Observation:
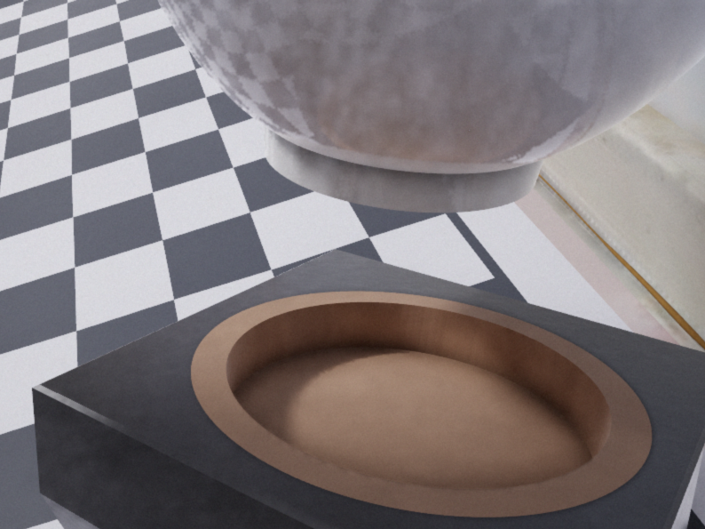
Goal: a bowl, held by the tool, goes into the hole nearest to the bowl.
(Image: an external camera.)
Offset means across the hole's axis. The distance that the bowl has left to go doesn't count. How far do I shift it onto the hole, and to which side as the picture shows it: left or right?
9 mm to the right
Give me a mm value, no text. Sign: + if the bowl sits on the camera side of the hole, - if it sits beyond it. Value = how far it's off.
-26
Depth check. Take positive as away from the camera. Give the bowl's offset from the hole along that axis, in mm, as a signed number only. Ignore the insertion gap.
+26
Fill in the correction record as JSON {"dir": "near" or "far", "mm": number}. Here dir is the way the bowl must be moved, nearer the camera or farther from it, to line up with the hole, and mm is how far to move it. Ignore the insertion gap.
{"dir": "near", "mm": 26}
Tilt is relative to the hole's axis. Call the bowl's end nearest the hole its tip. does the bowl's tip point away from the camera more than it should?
yes
